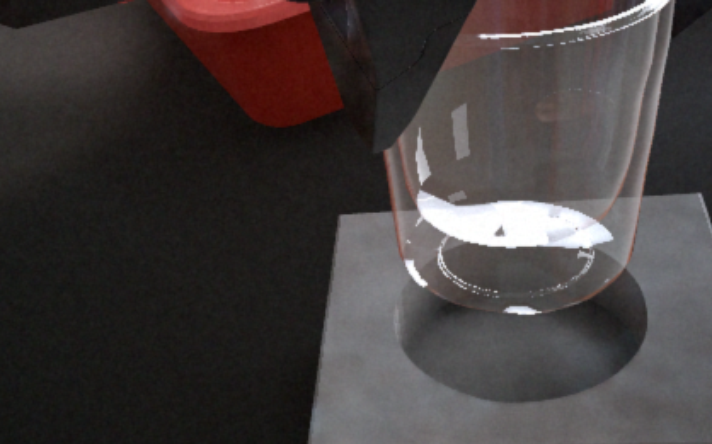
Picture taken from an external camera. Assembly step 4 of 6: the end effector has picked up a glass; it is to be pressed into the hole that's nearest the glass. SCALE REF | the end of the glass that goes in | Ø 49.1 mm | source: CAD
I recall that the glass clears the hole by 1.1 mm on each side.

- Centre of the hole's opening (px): (519, 310)
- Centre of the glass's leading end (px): (515, 254)
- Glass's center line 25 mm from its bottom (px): (513, 146)
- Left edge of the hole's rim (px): (393, 313)
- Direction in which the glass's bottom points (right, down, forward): [0.12, 0.82, 0.55]
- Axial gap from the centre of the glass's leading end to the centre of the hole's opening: 8 mm
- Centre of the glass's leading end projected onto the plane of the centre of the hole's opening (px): (516, 283)
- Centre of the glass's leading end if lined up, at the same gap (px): (518, 280)
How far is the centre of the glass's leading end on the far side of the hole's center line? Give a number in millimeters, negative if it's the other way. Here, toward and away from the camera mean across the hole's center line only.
+9
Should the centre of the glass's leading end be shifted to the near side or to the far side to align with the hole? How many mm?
9 mm to the near side
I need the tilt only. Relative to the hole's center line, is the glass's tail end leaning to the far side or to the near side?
Far side
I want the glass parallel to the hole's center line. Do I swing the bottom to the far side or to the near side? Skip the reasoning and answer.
Far side
